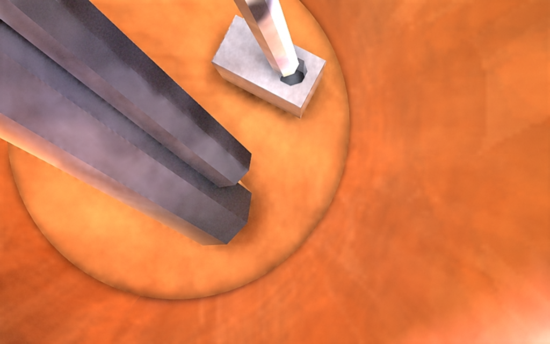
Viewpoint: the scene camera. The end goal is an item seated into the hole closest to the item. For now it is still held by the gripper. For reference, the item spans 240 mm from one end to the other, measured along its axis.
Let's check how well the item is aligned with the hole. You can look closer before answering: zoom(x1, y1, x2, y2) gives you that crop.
zoom(230, 20, 330, 120)
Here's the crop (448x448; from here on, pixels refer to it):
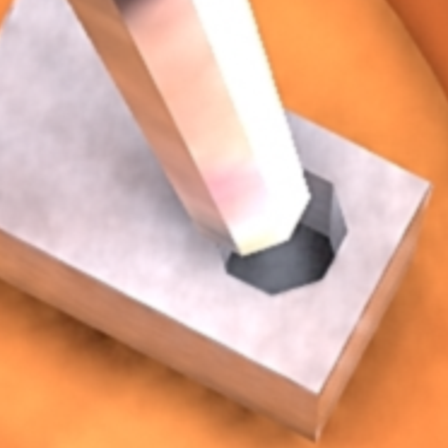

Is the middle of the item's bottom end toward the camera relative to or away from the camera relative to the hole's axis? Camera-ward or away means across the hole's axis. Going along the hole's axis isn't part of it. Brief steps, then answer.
Bottom at (249, 195), hole at (279, 228)
Gap along the axis ≈ 1.6 mm
Pushed straight in, it lands at (249, 200)
Its miss has a component of 30.1 px away from the camera
Scale that way ≈ 11.75 px/mm
Offset = 30.1 / 11.75 = 2.6 mm
Answer: away

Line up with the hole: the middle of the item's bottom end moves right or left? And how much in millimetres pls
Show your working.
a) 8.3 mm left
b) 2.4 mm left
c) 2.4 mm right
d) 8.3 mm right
Bottom at (249, 195), hole at (279, 228)
Gap along the axis ≈ 1.6 mm
Pushed straight in, it lands at (249, 200)
Its miss has a component of 28.5 px left
Scale that way ≈ 11.81 px/mm
Offset = 28.5 / 11.81 = 2.4 mm
Answer: c

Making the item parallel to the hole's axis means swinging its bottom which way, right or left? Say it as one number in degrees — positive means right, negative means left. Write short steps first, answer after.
Bottom at (249, 195)
20 mm back along its center line: (204, 111)
If it were straight, that would be at (241, 109)
The difference has a component of 37.2 px left
At about 13.93 px/mm, that's 37.2 / 13.93 = 2.7 mm
Its top leans asin(2.7 / 20) = 8° that way, so its bottom points right
Answer: -8
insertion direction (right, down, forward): [0.06, 0.01, 1.00]
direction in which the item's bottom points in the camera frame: [0.19, 0.01, 0.98]
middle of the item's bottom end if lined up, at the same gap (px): (279, 223)
